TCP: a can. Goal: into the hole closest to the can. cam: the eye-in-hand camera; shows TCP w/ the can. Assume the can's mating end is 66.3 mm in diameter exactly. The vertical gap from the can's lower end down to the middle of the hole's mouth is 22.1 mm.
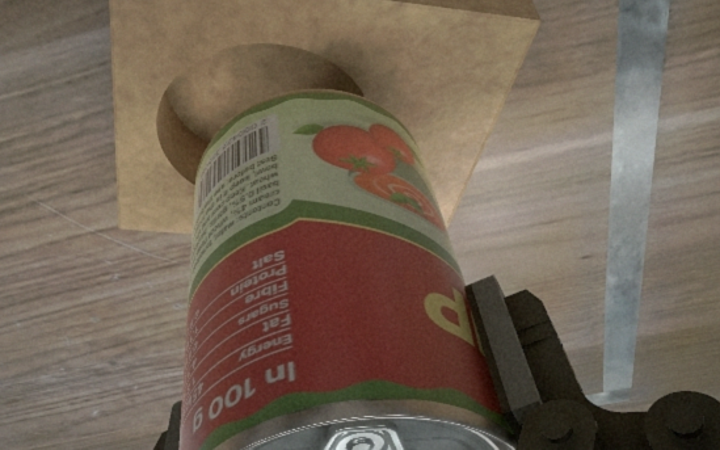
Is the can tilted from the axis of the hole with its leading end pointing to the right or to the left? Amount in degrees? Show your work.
Leading end at [310, 179]
50 mm back along its center line: [327, 308]
If it were straight, that would be at [317, 324]
The difference has a component of 9.7 px to the right
At about 4.09 px/mm, that's 9.7 / 4.09 = 2.4 mm
Its rear end leans asin(2.4 / 50) = 3° that way, so its leading end points to the left
Answer: left, 3 degrees

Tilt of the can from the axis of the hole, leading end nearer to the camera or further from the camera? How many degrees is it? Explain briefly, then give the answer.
If it were straight, the can would be seen about 45° from end-on
It's seen about 39° from end-on
Its rear end leans 45 - 39 = 6° nearer to the camera, so its leading end points further from the camera
Answer: further, 6 degrees

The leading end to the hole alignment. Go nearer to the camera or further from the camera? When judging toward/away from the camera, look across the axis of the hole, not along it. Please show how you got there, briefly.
Leading end at [310, 179], hole at [265, 132]
Gap along the axis ≈ 22.1 mm
Pushed straight in, it lands at [307, 129]
Its miss has a component of 2.3 px nearer to the camera
Scale that way ≈ 2.38 px/mm
Offset = 2.3 / 2.38 = 1.0 mm
Answer: further

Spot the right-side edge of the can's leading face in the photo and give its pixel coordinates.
[416, 174]

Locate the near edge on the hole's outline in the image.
[261, 43]

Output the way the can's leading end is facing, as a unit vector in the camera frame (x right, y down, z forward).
[-0.10, -0.63, 0.77]

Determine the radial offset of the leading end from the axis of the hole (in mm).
13.3 mm
